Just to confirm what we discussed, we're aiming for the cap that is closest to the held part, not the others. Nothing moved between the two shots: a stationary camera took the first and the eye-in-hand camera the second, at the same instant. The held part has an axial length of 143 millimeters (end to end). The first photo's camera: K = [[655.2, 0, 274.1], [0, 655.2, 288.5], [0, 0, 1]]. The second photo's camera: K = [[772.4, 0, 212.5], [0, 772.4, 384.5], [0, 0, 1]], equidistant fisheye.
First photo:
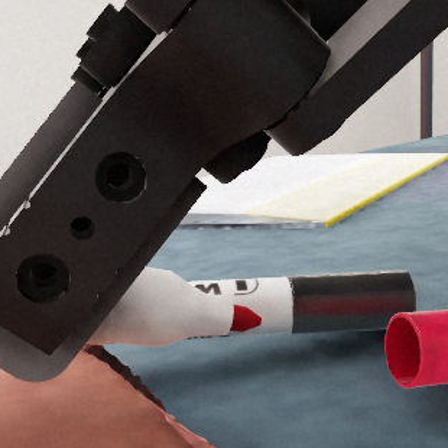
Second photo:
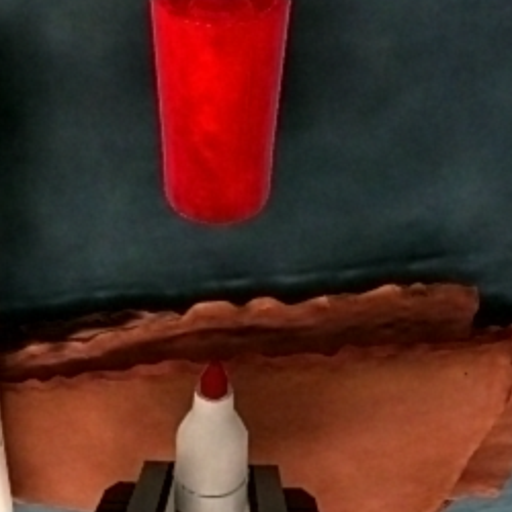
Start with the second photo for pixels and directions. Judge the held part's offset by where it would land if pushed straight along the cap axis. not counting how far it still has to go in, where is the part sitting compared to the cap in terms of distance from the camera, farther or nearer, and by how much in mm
nearer, 8.1 mm
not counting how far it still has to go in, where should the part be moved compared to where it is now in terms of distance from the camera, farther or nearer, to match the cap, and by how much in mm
farther, 8.1 mm
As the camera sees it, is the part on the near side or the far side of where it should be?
the near side
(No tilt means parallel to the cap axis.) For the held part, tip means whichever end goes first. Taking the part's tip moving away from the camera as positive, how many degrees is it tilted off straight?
11°
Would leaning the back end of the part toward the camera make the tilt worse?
Yes
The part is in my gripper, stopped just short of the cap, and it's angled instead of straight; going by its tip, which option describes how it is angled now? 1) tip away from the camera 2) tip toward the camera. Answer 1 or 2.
1
